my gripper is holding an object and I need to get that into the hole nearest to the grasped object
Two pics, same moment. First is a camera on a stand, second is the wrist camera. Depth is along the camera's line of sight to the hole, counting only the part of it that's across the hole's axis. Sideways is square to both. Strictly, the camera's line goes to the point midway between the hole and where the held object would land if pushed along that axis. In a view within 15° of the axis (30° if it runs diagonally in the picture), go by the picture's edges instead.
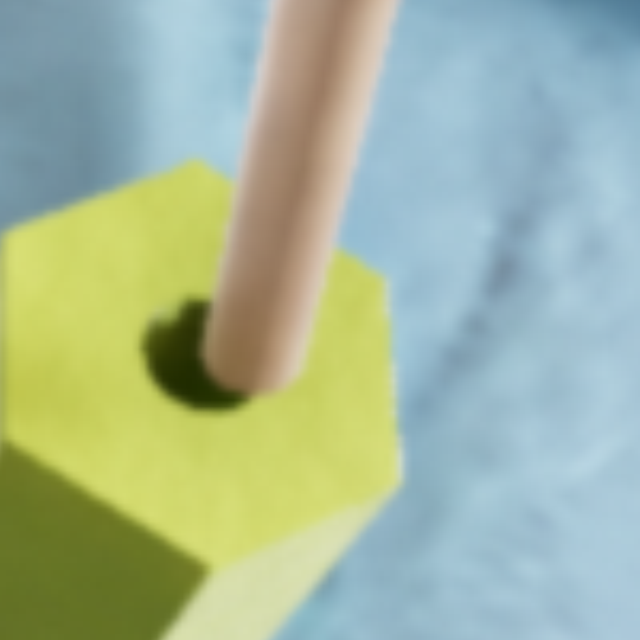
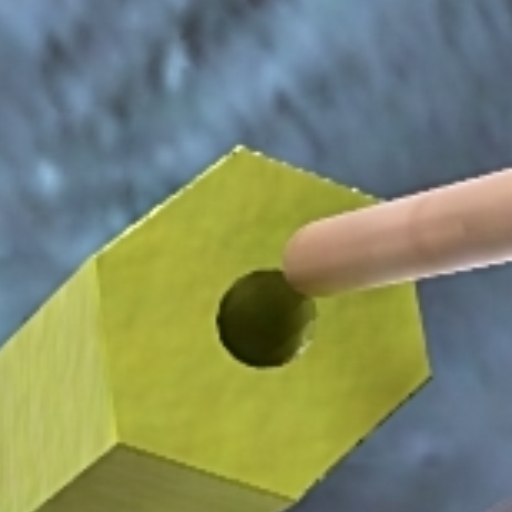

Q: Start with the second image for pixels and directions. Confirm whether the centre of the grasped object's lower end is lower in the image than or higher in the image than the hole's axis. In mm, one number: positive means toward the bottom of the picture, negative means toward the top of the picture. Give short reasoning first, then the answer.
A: Leading end at x=318, y=259, hole at x=267, y=318
Gap along the axis ≈ 6.9 mm
Pushed straight in, it lands at x=293, y=280
Its miss has a component of 42.2 px toward the top of the picture
Scale that way ≈ 10.7 px/mm
Offset = 42.2 / 10.7 = 3.9 mm
So: -3.9

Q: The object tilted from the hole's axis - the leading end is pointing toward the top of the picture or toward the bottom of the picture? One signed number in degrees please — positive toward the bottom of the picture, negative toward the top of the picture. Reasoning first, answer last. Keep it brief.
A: Leading end at x=318, y=259
30 mm back along its center line: x=429, y=233
If it were straight, that would be at x=440, y=158
The difference has a component of 72.5 px toward the bottom of the picture
At about 11.57 px/mm, that's 72.5 / 11.57 = 6.3 mm
Its back end leans asin(6.3 / 30) = 12° that way, so its leading end points toward the top of the picture
So: -12

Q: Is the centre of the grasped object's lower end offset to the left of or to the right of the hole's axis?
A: Right
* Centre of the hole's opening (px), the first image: x=204, y=354
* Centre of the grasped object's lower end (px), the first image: x=250, y=360
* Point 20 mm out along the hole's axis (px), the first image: x=290, y=203
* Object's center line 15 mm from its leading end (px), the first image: x=285, y=212
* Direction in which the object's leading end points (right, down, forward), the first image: [-0.12, 0.53, 0.84]
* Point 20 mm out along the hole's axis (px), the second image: x=342, y=257
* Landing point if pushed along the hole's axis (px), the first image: x=222, y=406
